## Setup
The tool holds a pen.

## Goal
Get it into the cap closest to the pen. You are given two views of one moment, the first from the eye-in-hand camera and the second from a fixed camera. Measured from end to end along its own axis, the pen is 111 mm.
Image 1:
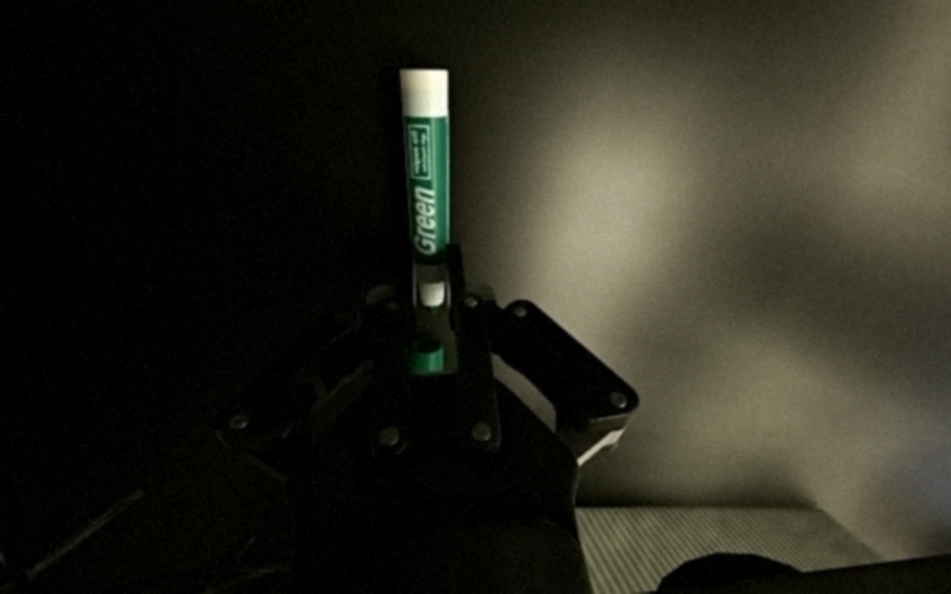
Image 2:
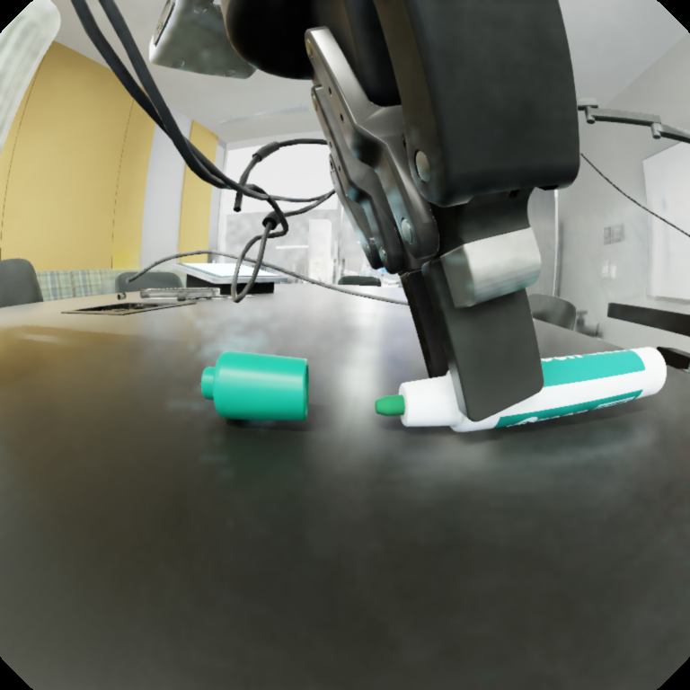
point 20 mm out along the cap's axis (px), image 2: (384, 391)
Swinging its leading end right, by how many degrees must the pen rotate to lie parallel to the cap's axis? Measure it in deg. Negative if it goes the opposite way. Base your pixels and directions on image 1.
-1
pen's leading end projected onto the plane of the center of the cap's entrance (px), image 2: (305, 405)
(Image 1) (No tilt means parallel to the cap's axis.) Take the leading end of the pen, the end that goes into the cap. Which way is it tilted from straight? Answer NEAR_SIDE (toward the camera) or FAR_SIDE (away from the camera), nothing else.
FAR_SIDE
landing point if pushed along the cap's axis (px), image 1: (433, 342)
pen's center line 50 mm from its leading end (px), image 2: (540, 389)
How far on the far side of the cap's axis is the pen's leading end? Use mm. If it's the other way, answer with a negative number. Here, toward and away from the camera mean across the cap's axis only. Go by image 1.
3.1
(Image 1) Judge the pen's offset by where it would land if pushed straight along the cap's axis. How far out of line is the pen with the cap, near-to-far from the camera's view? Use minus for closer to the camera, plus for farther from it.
+3.1 mm
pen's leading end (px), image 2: (375, 406)
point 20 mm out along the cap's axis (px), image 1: (425, 311)
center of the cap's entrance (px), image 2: (306, 389)
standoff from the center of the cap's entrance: 17.4 mm
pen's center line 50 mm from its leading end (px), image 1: (429, 219)
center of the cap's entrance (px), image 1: (426, 345)
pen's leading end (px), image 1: (432, 313)
